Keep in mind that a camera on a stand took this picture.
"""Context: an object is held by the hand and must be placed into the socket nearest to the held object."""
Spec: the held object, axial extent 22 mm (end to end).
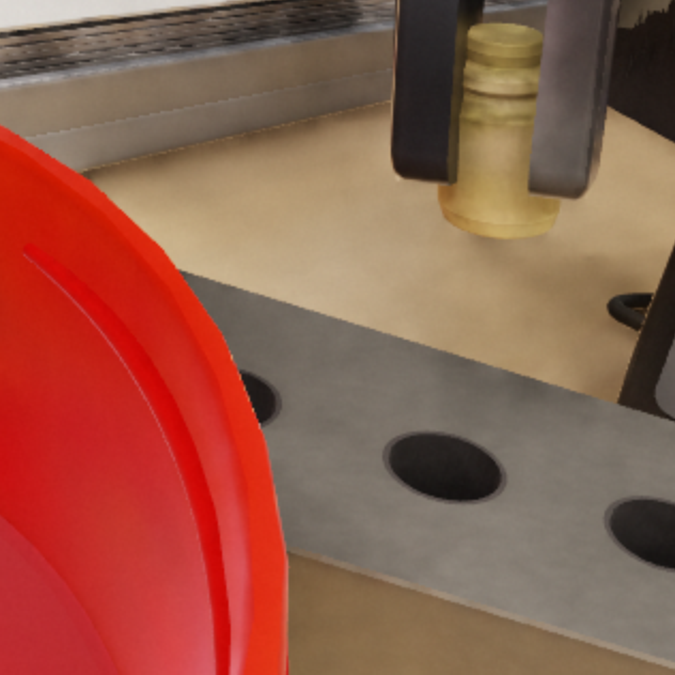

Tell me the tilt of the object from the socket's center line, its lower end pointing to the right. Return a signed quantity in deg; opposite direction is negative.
10
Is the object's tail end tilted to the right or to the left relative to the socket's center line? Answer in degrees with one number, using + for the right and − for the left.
-10
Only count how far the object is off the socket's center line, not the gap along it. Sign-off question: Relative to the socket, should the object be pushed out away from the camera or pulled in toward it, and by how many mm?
In toward the camera, 3.3 mm
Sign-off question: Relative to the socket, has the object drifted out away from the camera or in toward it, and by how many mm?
Out away from the camera, 3.3 mm
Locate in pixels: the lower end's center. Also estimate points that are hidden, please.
x=498, y=219
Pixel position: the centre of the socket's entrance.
x=445, y=466
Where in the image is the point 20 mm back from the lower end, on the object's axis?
x=505, y=50
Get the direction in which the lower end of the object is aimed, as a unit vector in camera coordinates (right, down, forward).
[-0.08, 0.83, 0.54]
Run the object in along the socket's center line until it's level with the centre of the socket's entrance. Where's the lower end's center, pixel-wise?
x=445, y=451
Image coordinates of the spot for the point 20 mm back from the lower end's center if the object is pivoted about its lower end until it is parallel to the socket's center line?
x=535, y=59
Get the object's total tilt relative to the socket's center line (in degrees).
10°
